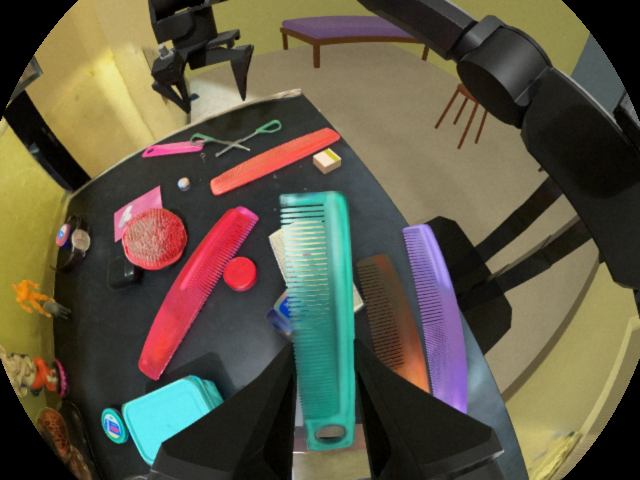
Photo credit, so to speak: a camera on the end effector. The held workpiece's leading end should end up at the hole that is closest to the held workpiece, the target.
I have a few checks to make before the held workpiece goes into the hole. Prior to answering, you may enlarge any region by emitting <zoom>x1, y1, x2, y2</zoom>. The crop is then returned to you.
<zoom>250, 240, 490, 480</zoom>
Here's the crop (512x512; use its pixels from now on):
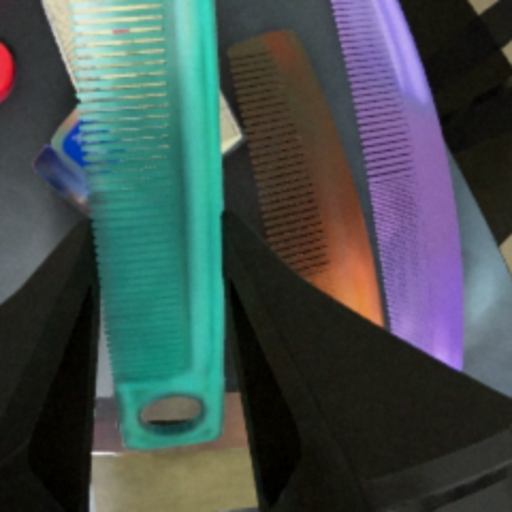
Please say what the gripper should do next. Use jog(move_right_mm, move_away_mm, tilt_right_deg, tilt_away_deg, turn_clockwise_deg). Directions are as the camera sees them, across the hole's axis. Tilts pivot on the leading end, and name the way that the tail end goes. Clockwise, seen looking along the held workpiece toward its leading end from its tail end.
jog(-4.1, 20.5, 3, 10, 5)
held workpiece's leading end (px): (174, 443)
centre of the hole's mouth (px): (160, 424)
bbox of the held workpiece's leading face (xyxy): [126, 433, 221, 451]
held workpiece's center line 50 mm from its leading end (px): (164, 324)
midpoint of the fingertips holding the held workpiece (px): (158, 235)
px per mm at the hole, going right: 3.1
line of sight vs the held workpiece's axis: 36°
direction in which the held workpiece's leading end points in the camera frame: [0.07, 1.00, 0.05]
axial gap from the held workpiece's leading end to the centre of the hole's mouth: 10.0 mm
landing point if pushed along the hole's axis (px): (174, 464)
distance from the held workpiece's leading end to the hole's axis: 20.9 mm
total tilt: 10°
